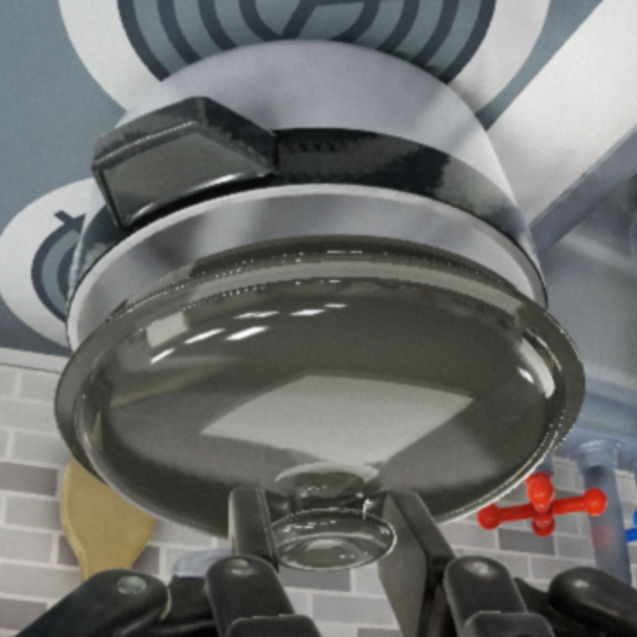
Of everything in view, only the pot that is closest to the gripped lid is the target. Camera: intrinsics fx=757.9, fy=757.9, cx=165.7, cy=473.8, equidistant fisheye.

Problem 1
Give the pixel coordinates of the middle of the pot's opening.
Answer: x=309, y=349
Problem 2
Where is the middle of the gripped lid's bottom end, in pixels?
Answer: x=319, y=396
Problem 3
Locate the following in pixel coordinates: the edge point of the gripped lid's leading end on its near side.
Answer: x=308, y=232
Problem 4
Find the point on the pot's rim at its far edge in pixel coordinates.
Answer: x=315, y=441
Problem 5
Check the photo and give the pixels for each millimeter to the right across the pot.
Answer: 3.9
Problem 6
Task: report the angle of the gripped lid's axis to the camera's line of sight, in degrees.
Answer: 59 deg
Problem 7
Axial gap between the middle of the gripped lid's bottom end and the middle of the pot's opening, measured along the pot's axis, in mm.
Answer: 18.0 mm
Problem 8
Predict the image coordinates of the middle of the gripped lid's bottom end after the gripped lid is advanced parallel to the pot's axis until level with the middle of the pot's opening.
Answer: x=315, y=332
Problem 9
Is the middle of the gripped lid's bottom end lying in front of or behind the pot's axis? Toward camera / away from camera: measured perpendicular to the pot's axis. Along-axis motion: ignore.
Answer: In front
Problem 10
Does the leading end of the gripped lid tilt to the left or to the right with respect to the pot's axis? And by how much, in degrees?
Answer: Left, 1 deg
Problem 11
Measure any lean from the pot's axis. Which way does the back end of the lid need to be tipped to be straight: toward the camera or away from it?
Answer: The back end needs to be tipped away from the camera.
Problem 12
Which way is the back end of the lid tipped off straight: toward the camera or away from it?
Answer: The back end is tipped toward the camera.
